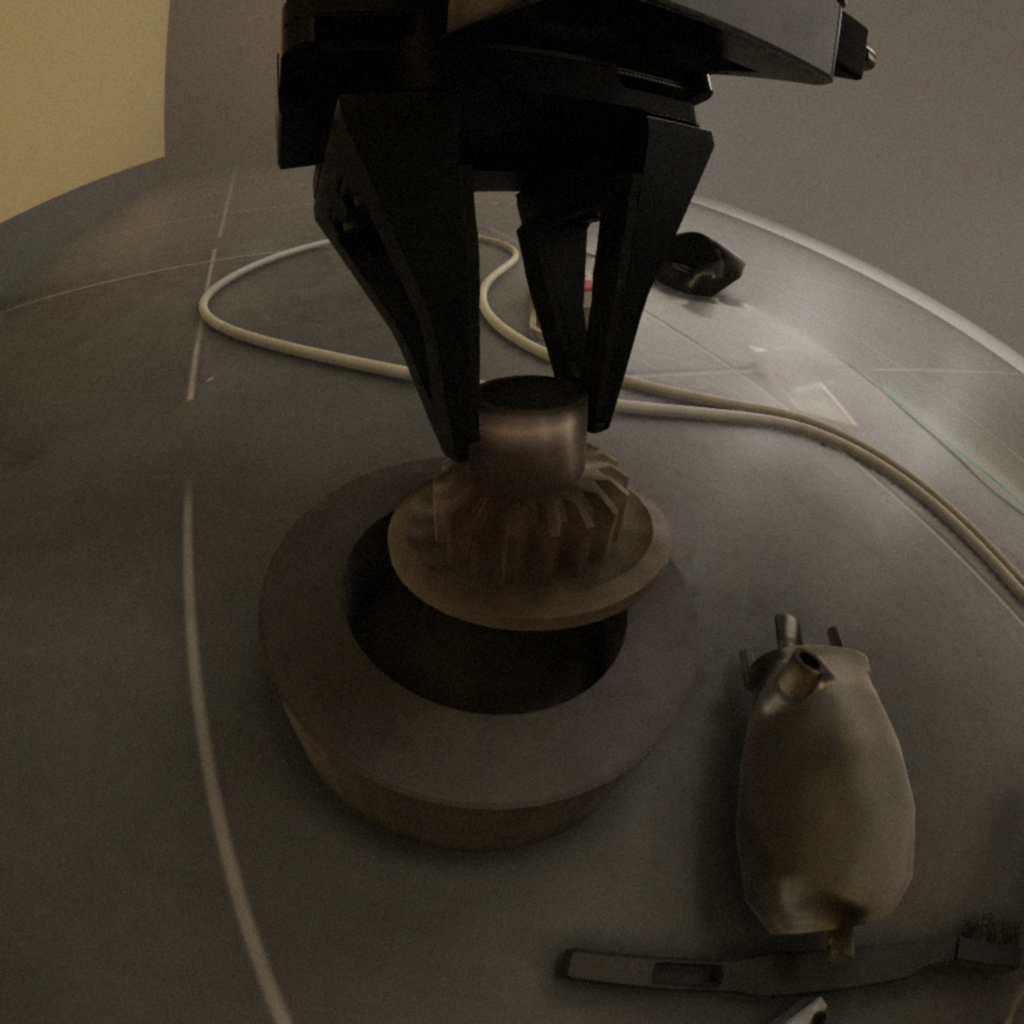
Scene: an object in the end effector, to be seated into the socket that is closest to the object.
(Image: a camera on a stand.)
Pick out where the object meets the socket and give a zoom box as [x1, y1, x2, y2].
[210, 230, 780, 800]
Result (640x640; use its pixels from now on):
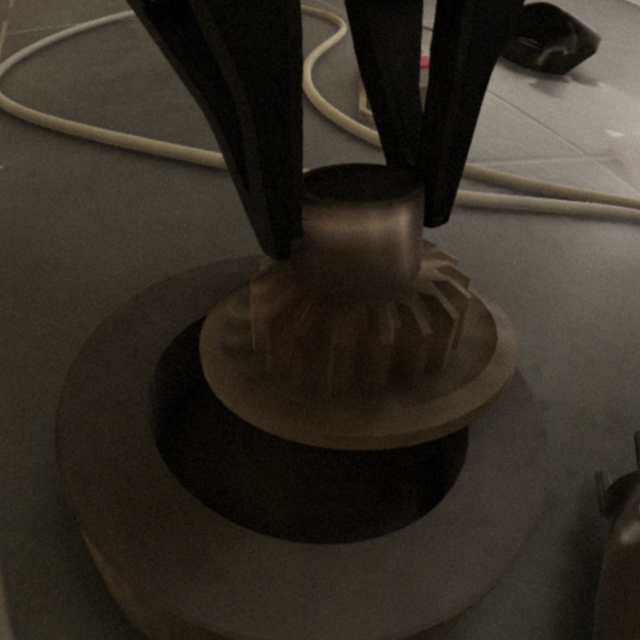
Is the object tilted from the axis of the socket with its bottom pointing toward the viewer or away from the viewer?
toward
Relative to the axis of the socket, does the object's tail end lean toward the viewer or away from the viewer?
away
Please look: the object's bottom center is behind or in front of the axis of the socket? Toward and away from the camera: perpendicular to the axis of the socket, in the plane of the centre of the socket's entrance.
behind
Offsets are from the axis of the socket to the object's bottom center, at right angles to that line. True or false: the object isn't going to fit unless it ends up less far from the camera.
True
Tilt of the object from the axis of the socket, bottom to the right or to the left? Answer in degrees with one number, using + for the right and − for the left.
10
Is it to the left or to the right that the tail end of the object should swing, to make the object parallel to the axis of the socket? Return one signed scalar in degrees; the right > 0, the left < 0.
10
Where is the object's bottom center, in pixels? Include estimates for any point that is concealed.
(356, 346)
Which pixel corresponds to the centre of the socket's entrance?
(309, 399)
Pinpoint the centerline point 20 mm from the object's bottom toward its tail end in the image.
(355, 278)
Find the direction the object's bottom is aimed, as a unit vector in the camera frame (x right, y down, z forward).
[0.03, 0.84, 0.54]
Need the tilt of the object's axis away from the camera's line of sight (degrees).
55
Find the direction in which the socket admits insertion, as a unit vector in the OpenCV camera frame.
[-0.13, 0.75, 0.65]
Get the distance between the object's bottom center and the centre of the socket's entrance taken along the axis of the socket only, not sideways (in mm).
10
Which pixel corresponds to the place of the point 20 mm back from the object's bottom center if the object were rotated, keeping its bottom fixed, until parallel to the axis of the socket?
(369, 286)
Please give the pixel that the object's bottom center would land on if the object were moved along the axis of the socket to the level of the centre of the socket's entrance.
(350, 372)
